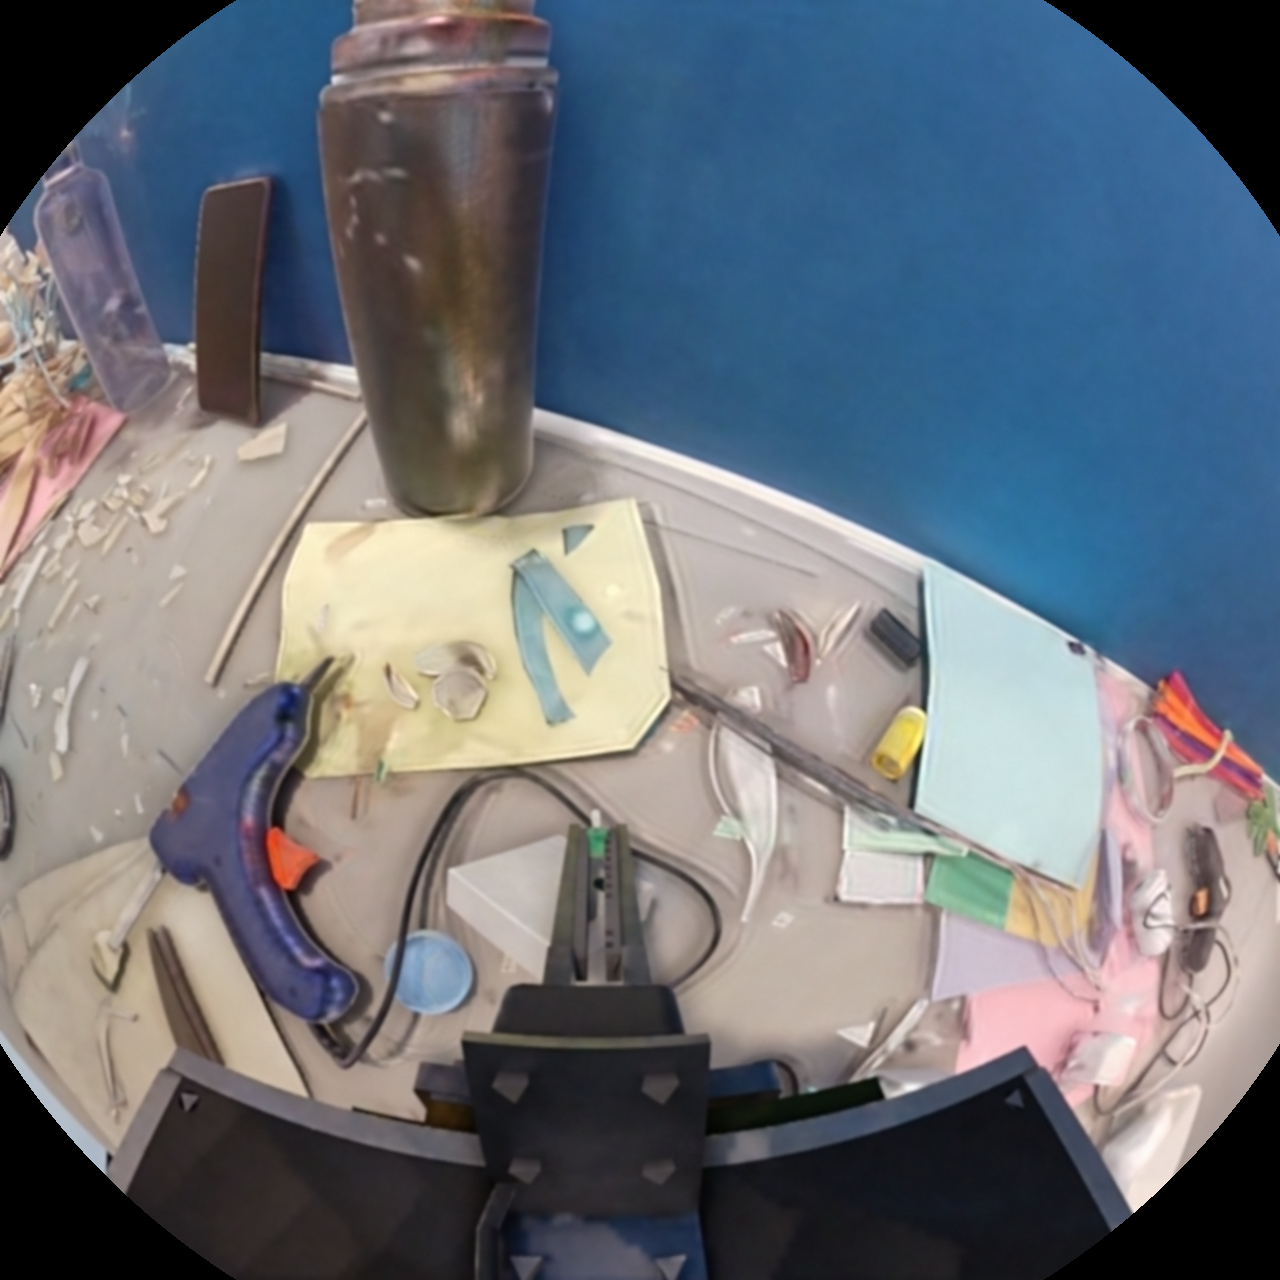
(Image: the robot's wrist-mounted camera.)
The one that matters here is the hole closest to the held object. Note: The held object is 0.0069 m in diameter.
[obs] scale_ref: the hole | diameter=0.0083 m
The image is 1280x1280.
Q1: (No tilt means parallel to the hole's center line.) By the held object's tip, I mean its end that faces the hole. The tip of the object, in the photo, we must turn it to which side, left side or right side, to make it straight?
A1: left

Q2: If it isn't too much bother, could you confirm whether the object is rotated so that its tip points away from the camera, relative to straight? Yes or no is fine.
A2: Yes

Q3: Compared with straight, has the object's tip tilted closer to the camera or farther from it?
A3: Farther from the camera.
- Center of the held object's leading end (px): [598, 852]
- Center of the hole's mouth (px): [608, 885]
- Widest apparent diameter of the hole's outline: 25 px
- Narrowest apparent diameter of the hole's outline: 13 px
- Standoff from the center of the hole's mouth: 10.9 mm
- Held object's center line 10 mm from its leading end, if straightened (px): [603, 825]
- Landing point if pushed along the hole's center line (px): [593, 879]
